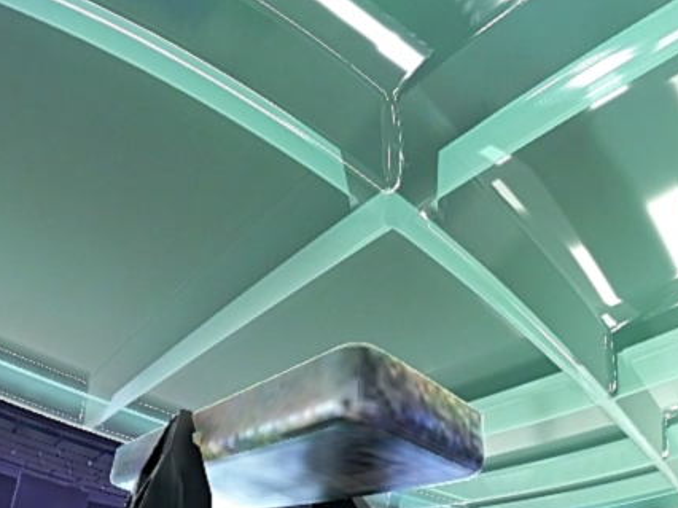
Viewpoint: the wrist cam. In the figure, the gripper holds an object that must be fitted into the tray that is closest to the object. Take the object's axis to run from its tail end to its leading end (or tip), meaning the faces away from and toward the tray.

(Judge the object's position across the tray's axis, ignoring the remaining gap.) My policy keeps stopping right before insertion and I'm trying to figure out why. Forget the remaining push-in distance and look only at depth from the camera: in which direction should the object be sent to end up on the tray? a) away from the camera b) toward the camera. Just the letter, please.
a
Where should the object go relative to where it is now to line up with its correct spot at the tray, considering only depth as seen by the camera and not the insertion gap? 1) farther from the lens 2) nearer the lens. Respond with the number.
1
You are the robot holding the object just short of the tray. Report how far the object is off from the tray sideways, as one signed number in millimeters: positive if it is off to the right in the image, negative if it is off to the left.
-9.4 mm
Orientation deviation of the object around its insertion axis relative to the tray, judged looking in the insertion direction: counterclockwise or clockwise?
clockwise
